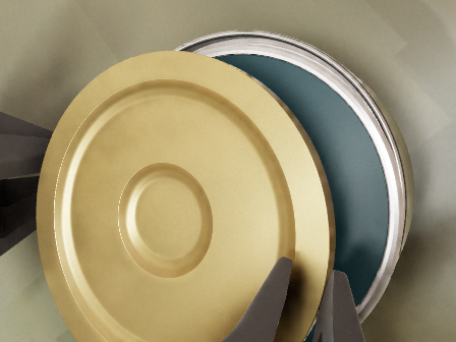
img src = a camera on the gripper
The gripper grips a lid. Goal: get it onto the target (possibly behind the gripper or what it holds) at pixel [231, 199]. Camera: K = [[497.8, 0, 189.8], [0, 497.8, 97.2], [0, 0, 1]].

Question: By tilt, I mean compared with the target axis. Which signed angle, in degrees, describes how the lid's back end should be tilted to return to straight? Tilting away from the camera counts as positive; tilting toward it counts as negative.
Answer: -3.5°
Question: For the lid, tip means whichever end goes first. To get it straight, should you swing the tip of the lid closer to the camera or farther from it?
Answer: farther
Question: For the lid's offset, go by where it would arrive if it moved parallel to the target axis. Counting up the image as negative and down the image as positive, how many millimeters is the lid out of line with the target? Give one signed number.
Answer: +0.8 mm
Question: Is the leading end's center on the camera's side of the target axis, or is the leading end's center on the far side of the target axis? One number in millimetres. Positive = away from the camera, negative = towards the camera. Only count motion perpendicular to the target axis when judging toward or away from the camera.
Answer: +19.4
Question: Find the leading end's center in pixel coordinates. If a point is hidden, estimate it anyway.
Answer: (172, 217)
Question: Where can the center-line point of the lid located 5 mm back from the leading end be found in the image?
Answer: (164, 219)
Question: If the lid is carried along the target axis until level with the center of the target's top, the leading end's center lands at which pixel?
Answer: (183, 214)
